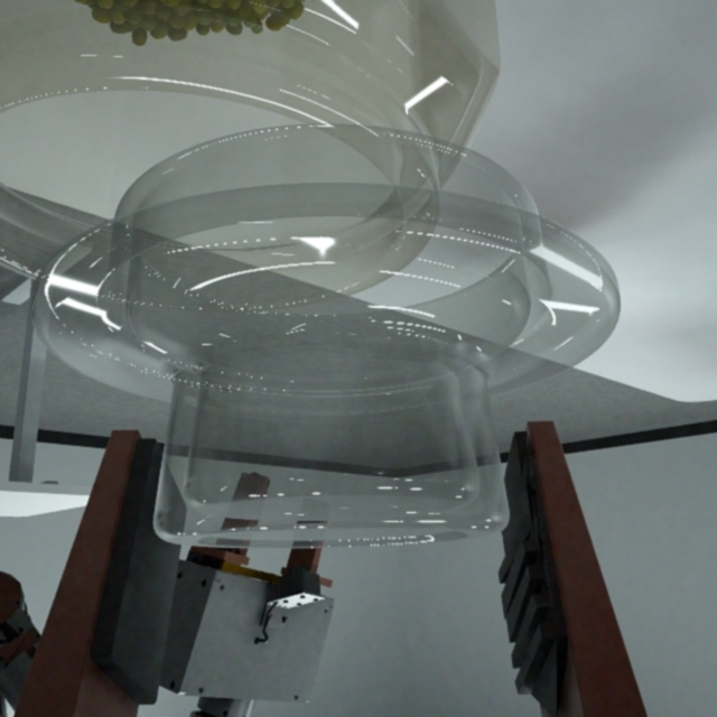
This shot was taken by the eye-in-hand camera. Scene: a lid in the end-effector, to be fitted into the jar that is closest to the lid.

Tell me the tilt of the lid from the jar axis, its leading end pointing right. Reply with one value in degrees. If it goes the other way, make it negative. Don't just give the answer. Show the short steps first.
Leading end at (329, 245)
50 mm back along its center line: (333, 513)
If it were straight, that would be at (331, 514)
The difference has a component of 0.6 px right
At about 5.87 px/mm, that's 0.6 / 5.87 = 0.1 mm
Its back end leans asin(0.1 / 50) = 0° that way
Final answer: 0
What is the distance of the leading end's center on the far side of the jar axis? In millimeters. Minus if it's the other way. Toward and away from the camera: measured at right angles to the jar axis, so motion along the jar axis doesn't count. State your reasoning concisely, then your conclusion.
Leading end at (329, 245), jar at (189, 230)
Gap along the axis ≈ 4.8 mm
Pushed straight in, it lands at (329, 222)
Its miss has a component of 14.8 px to the near side
Scale that way ≈ 2.36 px/mm
Offset = 14.8 / 2.36 = 6.3 mm
Final answer: -6.3
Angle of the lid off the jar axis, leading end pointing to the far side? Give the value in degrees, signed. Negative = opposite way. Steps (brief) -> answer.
Leading end at (329, 245)
50 mm back along its center line: (333, 513)
If it were straight, that would be at (331, 514)
The difference has a component of 0.7 px to the near side
At about 0.78 px/mm, that's 0.7 / 0.78 = 0.9 mm
Its back end leans asin(0.9 / 50) = 1° that way, so its leading end points to the far side
Final answer: 1
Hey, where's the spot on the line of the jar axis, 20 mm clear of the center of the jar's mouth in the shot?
(185, 327)
